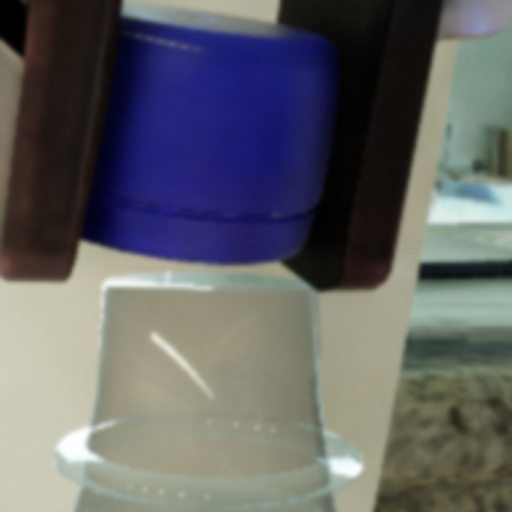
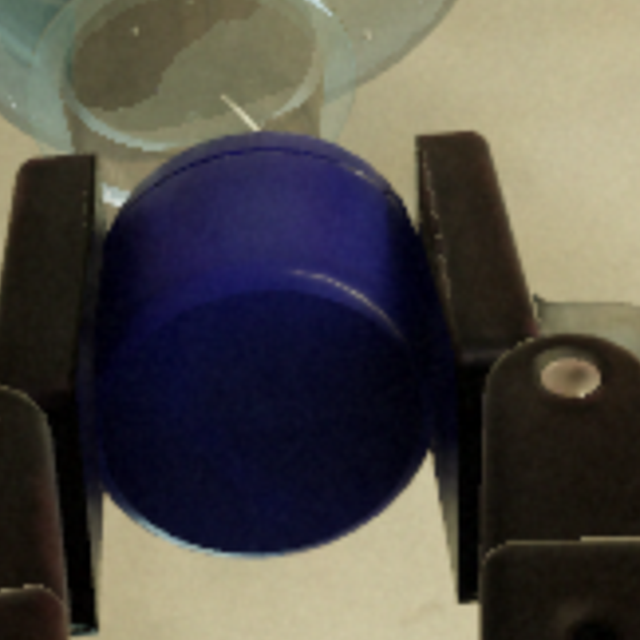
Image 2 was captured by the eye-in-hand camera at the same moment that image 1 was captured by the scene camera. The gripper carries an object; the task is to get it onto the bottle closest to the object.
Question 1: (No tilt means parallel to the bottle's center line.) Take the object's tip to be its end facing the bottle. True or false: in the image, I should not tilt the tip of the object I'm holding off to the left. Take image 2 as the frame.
False
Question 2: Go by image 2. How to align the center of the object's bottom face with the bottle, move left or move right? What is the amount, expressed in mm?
Left, 4.9 mm
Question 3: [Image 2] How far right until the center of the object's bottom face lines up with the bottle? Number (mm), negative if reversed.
-4.9
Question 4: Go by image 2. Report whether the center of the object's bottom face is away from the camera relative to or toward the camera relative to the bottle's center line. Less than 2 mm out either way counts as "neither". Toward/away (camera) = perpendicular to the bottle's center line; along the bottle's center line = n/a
neither
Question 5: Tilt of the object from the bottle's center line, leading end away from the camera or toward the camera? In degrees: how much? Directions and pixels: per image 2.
Away, 10 degrees
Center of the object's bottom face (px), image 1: [169, 227]
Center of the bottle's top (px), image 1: [211, 283]
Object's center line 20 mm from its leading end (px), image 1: [197, 36]
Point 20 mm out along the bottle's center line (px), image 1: [215, 94]
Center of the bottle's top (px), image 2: [203, 220]
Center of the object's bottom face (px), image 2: [261, 263]
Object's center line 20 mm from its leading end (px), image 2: [263, 411]
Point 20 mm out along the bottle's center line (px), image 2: [214, 390]
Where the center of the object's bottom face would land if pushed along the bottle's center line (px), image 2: [256, 215]
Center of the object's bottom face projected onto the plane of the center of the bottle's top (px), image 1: [168, 285]
